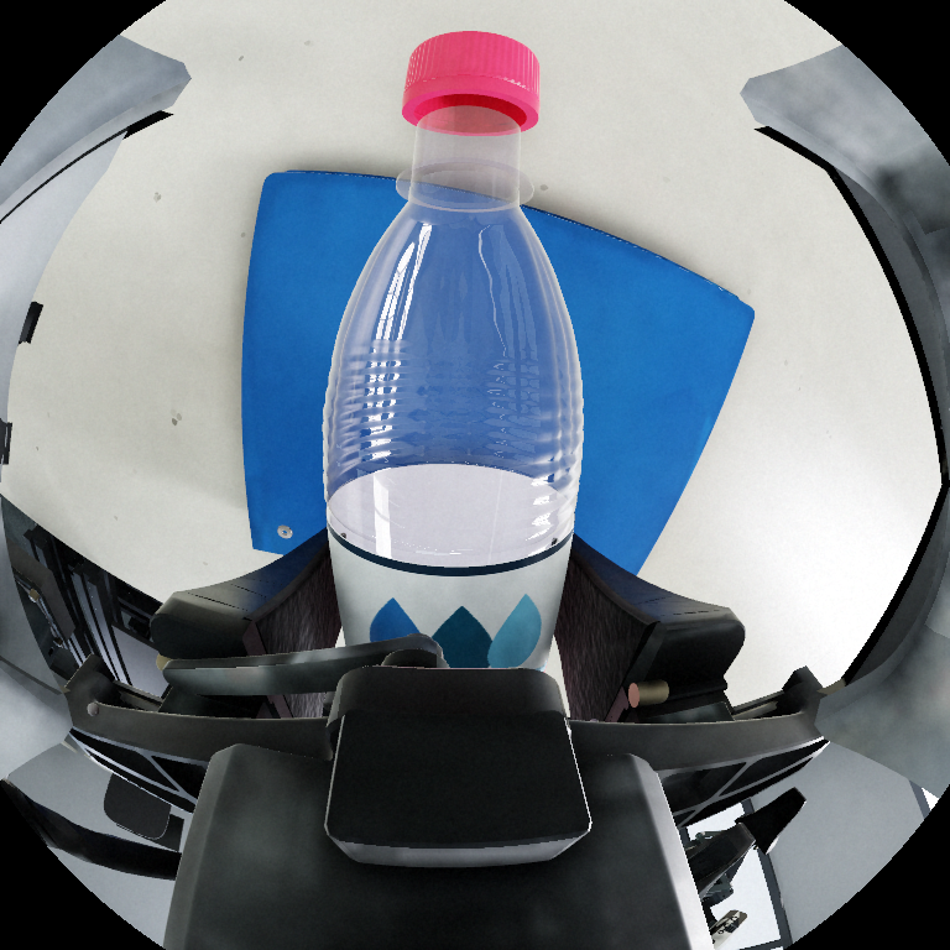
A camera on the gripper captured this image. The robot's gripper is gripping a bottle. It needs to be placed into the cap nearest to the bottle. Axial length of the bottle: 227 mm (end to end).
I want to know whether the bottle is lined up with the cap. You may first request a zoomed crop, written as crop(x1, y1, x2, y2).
crop(230, 20, 710, 500)
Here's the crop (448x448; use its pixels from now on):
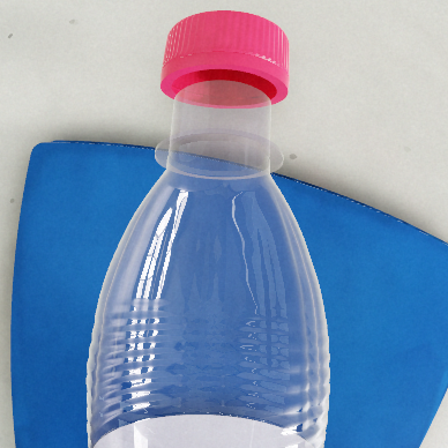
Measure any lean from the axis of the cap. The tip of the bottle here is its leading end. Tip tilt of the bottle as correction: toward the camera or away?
As correction, the tip should be tilted 11° toward the camera.
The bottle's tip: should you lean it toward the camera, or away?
toward
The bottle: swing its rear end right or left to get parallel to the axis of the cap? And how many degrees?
0°
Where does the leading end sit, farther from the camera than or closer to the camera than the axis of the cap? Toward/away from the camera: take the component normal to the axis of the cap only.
farther
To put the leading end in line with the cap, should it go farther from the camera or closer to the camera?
closer
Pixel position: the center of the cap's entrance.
(224, 89)
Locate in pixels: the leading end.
(222, 104)
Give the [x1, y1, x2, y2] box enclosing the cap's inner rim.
[171, 69, 277, 105]
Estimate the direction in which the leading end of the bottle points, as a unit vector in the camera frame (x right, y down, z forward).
[0.05, -0.95, -0.32]
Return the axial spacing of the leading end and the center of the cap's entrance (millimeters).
3
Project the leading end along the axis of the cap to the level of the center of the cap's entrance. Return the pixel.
(223, 95)
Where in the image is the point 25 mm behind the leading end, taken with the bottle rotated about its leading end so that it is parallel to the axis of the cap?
(216, 189)
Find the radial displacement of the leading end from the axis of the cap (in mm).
5
